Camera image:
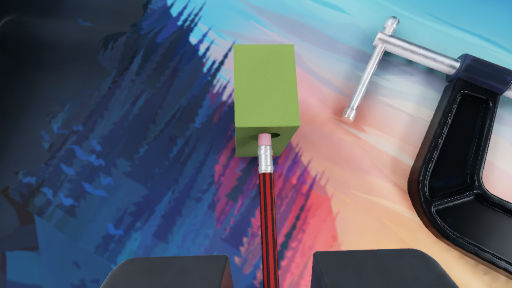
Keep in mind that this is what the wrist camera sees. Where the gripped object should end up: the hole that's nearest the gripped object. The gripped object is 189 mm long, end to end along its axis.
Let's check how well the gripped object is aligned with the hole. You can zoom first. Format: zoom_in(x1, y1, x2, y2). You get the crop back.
zoom_in(230, 100, 330, 200)
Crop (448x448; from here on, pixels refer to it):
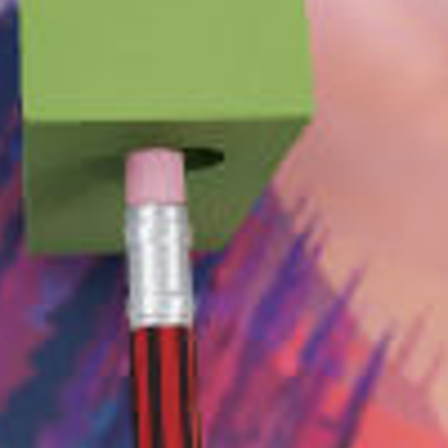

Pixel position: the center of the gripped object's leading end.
(154, 153)

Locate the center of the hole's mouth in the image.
(180, 159)

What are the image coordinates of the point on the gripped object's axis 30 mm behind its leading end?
(164, 394)

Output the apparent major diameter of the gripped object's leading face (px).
57 px

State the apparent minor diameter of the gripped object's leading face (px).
13 px

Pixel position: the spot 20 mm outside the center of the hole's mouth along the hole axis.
(188, 310)

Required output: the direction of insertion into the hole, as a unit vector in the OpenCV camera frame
[-0.04, -0.97, 0.25]

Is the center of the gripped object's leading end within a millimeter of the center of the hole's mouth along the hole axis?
Yes

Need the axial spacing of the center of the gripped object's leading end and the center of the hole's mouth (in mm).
0.9 mm

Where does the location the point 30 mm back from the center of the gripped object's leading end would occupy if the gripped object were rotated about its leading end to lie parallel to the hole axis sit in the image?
(165, 393)

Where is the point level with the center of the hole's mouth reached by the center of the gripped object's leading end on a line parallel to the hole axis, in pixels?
(153, 147)

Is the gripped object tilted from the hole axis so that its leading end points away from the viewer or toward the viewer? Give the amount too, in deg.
Toward, 2.9 degrees

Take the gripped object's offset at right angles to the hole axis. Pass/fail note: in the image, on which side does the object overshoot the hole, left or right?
Left

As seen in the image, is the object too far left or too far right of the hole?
Too far left

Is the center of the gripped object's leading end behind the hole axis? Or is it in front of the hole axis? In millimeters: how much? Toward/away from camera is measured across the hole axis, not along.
In front, 6.1 mm
